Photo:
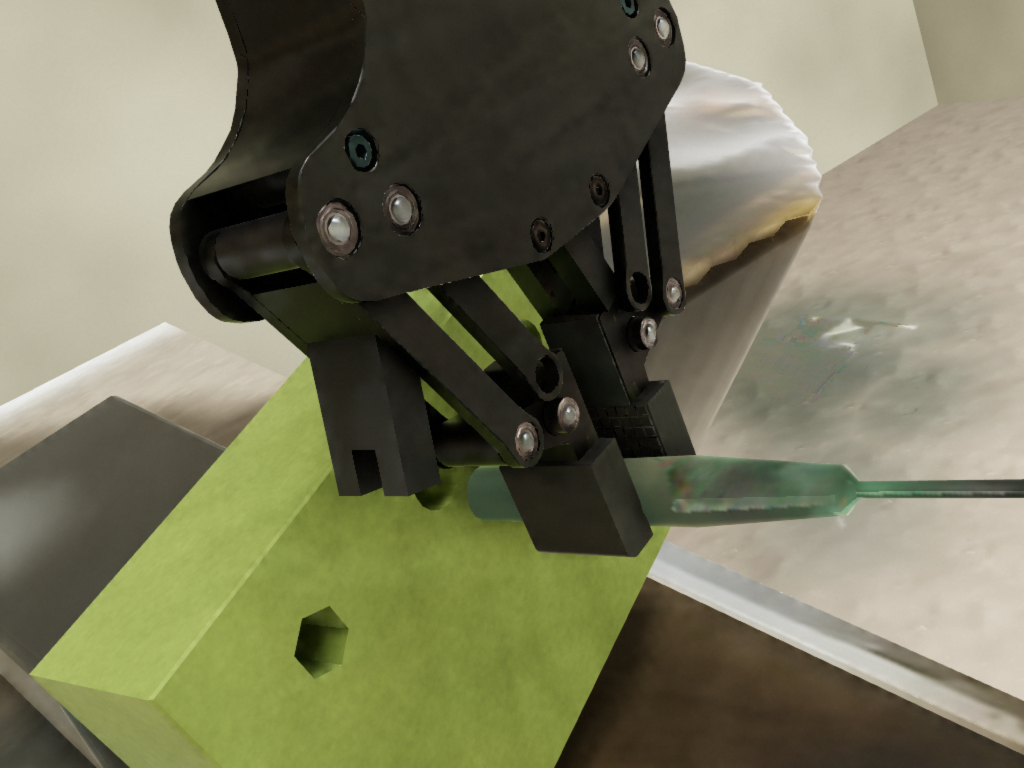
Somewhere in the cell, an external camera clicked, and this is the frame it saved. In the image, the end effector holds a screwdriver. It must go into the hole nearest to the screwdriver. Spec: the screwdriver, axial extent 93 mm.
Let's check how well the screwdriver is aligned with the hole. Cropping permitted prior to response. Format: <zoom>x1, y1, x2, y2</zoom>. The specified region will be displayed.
<zoom>340, 410, 510, 580</zoom>
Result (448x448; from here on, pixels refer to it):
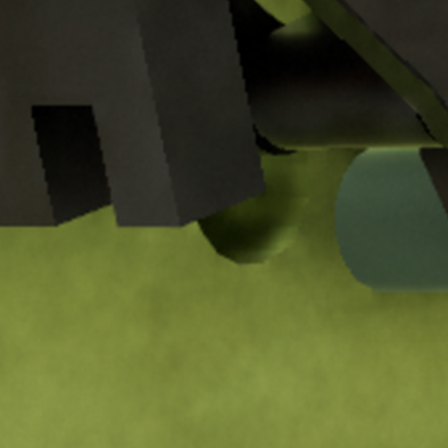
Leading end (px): (373, 218)
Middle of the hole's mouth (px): (250, 180)
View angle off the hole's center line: 45.8 deg
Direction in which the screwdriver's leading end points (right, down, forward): [-0.76, 0.07, 0.64]
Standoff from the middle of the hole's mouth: 6.4 mm
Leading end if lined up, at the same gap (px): (319, 178)
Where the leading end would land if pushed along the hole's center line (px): (304, 218)

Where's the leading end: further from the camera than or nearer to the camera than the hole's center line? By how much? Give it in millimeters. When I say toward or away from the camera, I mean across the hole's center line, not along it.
5.3 mm further
